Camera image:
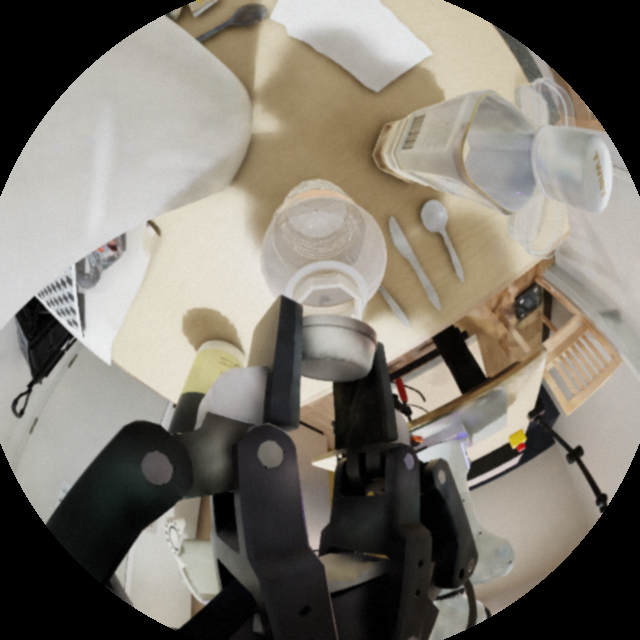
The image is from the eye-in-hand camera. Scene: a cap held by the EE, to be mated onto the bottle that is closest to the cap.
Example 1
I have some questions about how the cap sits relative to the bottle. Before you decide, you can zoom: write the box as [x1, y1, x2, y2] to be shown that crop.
[290, 250, 470, 430]
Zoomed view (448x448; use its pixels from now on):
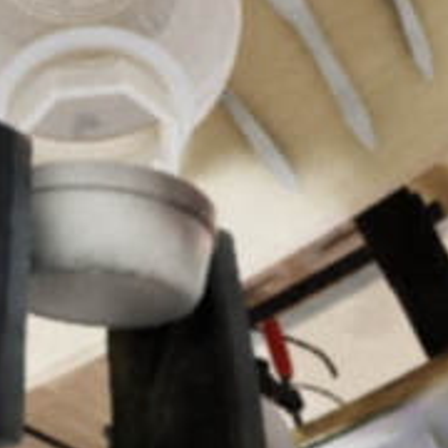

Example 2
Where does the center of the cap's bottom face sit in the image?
[101, 218]

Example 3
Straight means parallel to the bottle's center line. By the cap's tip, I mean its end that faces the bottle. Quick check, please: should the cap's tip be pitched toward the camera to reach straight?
No

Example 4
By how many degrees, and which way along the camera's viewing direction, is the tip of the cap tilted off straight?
22° toward the camera

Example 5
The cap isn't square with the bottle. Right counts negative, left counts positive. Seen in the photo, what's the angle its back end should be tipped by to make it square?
-11°

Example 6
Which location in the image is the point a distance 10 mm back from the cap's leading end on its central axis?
[93, 290]

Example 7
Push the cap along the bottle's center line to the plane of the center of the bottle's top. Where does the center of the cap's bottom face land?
[97, 180]

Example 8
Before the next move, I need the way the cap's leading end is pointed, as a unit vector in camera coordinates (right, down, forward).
[0.11, -0.86, 0.49]

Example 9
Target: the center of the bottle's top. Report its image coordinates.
[96, 159]

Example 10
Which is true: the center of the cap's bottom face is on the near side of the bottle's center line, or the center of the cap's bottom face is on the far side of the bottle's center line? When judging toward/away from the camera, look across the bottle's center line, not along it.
far side

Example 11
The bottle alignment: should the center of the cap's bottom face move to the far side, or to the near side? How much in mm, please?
near side, 4 mm

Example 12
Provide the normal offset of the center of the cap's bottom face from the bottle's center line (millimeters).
4 mm
